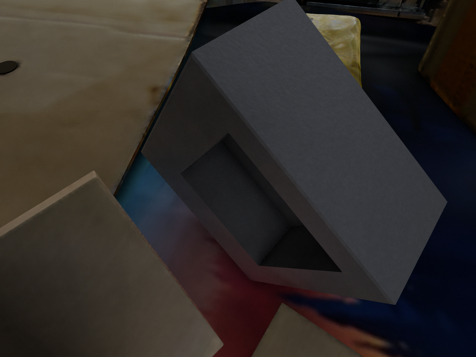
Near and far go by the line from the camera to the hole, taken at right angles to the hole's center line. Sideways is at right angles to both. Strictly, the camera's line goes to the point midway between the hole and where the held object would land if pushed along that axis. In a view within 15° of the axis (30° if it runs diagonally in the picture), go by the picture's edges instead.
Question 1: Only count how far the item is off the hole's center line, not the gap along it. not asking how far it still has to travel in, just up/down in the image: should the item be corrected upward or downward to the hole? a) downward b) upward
a

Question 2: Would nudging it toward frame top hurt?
Yes

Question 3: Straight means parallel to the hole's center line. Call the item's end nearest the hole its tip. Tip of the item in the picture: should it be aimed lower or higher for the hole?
higher

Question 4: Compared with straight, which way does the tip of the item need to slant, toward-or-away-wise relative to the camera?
Away from the camera

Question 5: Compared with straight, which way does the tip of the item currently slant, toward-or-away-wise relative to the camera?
Toward the camera

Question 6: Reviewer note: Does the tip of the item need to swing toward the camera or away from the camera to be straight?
The tip needs to swing 7° away from the camera.
